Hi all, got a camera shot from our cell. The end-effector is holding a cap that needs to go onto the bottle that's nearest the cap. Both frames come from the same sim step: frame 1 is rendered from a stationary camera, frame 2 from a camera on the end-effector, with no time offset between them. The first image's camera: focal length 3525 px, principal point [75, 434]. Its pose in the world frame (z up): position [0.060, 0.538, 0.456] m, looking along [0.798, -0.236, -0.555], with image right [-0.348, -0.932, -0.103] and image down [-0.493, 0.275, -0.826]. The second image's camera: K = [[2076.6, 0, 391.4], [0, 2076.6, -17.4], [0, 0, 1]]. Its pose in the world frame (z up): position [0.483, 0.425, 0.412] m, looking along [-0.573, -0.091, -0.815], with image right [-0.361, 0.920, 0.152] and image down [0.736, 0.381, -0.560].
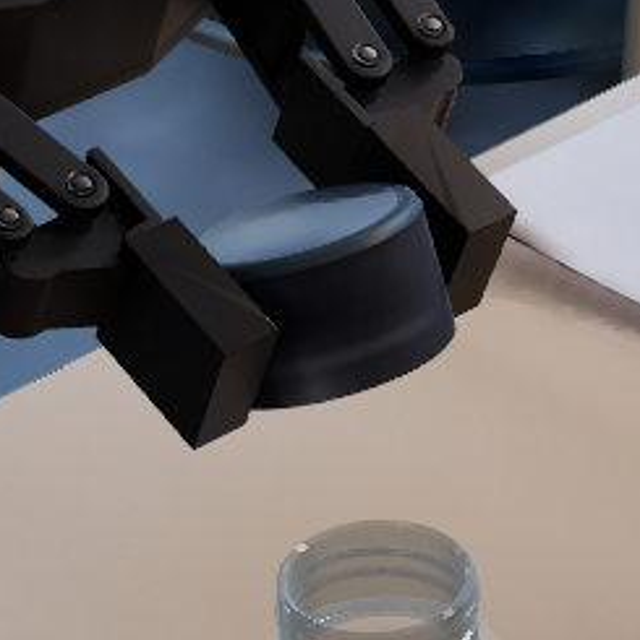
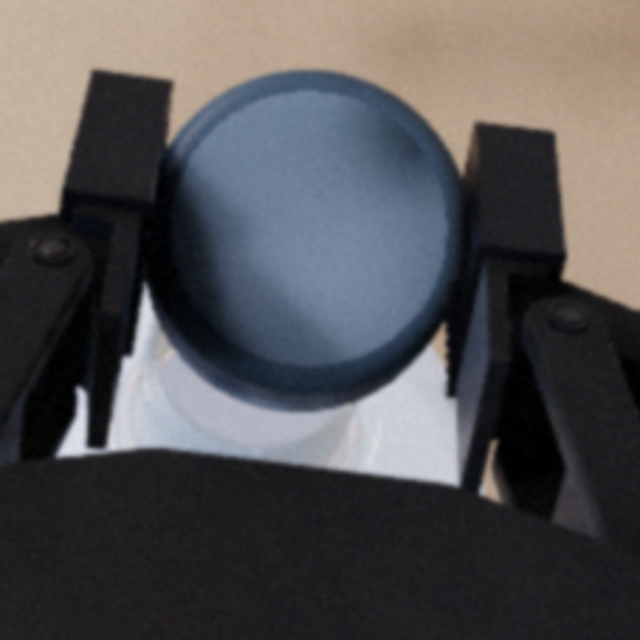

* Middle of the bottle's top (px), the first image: [375, 574]
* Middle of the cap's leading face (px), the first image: [331, 361]
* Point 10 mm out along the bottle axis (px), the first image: [370, 509]
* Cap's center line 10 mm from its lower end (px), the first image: [310, 283]
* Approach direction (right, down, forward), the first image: [0.10, 0.83, 0.55]
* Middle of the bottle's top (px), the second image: [257, 349]
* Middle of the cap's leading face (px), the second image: [299, 255]
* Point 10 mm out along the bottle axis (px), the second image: [266, 311]
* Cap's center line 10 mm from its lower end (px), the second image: [305, 239]
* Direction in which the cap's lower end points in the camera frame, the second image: [-0.09, 0.28, 0.96]
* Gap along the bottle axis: 30.7 mm
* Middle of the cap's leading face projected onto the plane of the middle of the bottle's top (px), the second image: [267, 380]
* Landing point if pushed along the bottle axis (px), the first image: [346, 568]
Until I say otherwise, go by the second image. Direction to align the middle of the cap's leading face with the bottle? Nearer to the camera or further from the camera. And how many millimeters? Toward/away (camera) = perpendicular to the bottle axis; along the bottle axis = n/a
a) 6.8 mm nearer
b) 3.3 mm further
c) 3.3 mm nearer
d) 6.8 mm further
b
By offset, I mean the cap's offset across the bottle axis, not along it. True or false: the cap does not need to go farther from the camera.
False
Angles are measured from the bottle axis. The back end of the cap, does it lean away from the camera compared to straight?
No
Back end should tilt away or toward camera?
away
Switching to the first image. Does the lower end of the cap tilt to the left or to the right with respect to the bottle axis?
Right
